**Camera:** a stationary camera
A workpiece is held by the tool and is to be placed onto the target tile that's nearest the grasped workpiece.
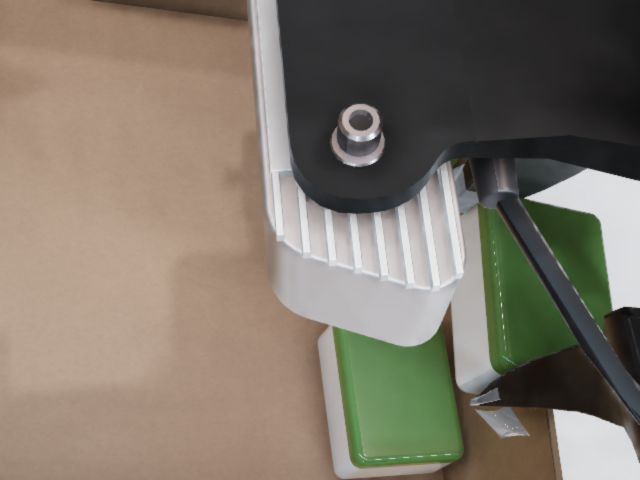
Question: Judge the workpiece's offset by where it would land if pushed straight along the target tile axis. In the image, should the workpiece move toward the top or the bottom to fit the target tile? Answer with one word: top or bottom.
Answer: bottom
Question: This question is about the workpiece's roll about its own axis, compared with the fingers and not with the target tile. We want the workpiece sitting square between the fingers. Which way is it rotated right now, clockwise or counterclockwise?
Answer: Right now it's rotated clockwise, by 6°.
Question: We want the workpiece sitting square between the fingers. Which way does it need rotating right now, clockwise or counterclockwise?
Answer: It needs rotating counterclockwise, by 6°.
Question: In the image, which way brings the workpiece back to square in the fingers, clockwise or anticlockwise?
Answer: anticlockwise
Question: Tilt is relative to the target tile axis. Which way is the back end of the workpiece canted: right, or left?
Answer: It's canted right.
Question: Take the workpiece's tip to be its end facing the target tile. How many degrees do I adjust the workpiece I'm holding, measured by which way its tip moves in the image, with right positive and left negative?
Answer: 7°
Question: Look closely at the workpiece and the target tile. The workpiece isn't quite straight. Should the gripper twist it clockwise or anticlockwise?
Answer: anticlockwise
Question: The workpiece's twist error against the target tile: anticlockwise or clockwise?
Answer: The twist error is clockwise.
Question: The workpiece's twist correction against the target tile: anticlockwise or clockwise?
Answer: The twist correction is anticlockwise.
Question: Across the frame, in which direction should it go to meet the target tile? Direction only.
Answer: left
